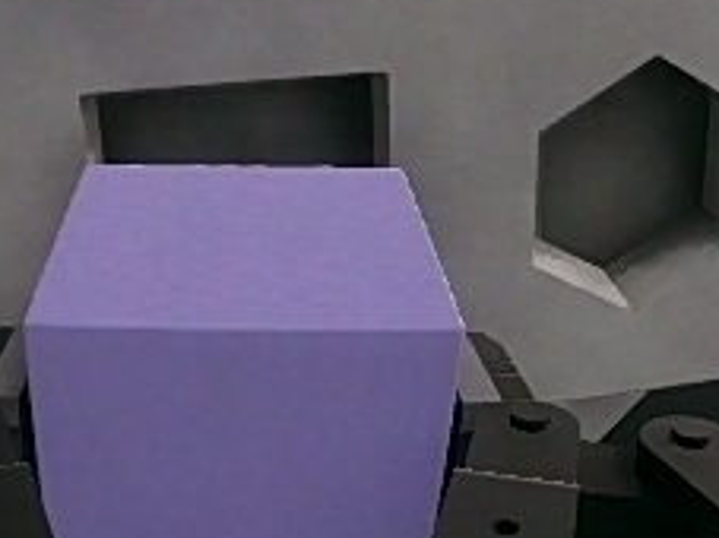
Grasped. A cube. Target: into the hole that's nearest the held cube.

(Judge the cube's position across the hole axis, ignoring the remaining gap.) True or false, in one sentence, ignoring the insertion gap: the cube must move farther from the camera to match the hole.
False, it must not move farther from the camera.
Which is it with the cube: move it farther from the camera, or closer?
Move it closer to the camera, 10.5 mm.
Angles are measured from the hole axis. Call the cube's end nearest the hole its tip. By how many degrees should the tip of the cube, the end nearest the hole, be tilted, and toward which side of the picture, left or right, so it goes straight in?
2° to the left
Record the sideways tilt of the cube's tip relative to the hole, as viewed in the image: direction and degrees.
Right, 2°
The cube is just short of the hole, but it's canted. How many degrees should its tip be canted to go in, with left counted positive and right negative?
+2°
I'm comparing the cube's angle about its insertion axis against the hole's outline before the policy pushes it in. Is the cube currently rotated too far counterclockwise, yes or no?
No.
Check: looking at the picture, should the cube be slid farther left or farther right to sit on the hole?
Farther right
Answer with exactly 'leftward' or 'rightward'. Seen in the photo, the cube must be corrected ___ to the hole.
rightward
